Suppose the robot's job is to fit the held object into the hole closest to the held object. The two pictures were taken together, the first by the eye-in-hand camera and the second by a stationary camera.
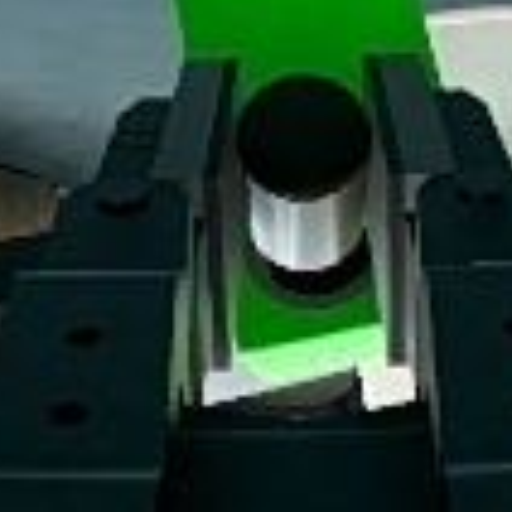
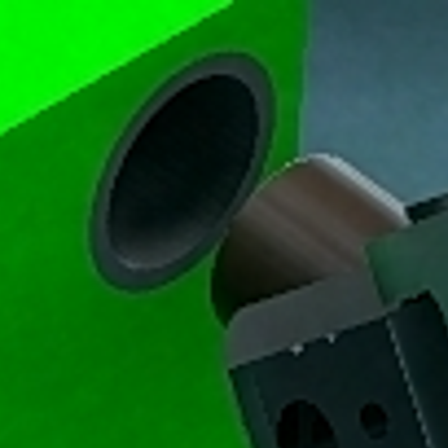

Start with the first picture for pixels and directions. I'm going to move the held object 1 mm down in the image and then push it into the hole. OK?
Not yet. Swing the held object's rear end 4.5° left, pivoting on its leading end. Then make that move, and guide it straight in.
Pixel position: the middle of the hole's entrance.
(314, 237)
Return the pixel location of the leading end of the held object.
(306, 213)
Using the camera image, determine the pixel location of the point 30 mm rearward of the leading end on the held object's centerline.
(303, 144)
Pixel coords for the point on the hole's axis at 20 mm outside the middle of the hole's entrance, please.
(301, 201)
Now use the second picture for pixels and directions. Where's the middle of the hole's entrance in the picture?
(183, 172)
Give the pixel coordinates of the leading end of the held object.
(284, 244)
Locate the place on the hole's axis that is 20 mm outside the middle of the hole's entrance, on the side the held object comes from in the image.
(373, 291)
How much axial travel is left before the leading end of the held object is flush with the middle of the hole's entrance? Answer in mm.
11 mm
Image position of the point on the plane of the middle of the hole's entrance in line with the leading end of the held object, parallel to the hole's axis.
(183, 181)
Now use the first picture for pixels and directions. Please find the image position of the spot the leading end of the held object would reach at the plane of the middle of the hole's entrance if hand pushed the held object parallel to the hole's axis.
(313, 232)
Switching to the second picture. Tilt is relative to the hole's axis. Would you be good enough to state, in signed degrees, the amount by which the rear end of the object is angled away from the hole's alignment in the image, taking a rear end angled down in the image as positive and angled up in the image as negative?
+2.8°
